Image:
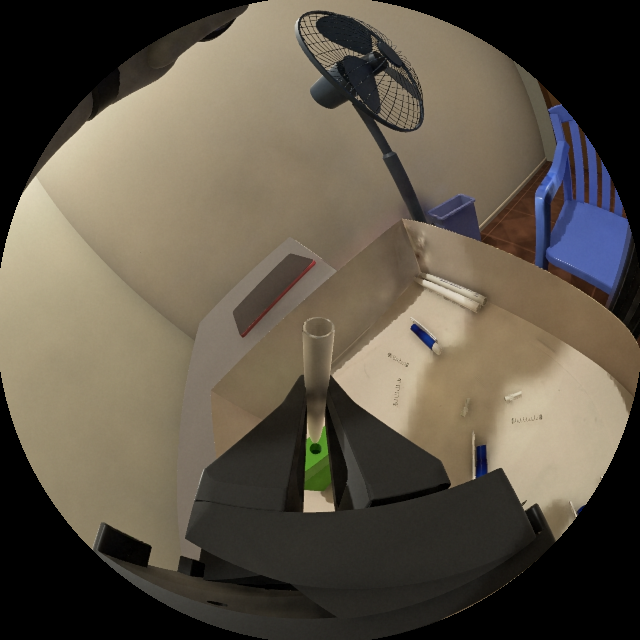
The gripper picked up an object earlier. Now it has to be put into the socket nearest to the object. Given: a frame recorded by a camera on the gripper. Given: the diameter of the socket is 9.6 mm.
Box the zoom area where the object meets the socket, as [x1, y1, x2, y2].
[260, 420, 360, 520]
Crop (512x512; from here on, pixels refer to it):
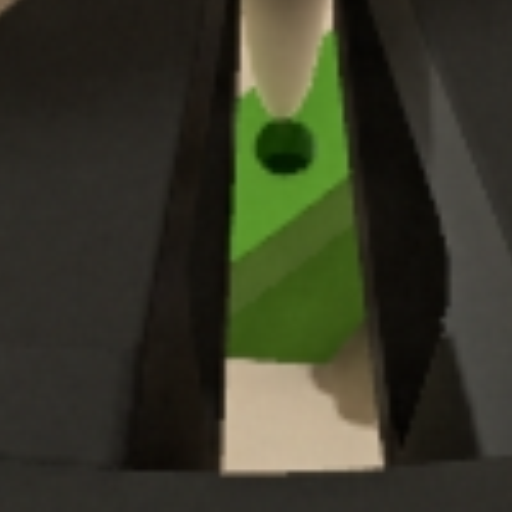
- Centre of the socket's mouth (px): [285, 147]
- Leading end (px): [281, 104]
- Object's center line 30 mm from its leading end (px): [283, 20]
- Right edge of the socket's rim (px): [317, 146]
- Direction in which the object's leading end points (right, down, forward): [-0.03, 0.76, 0.64]
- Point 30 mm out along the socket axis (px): [284, 73]
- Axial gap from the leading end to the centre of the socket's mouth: 23.2 mm
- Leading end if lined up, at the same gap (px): [284, 92]
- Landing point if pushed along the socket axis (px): [282, 158]
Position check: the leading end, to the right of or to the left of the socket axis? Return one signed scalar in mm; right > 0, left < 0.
-0.4
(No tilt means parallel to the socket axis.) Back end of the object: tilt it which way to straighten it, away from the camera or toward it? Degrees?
Away from the camera, 3°
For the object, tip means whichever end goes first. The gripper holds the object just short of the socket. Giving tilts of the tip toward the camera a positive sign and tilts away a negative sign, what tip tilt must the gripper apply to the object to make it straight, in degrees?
+3°
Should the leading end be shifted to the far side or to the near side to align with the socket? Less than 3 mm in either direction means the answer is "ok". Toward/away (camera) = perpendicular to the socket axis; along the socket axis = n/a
ok
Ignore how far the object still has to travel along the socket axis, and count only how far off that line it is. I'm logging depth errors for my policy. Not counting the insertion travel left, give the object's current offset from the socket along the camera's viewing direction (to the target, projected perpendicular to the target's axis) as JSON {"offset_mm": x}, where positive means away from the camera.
{"offset_mm": -1.8}
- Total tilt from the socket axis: 3 degrees
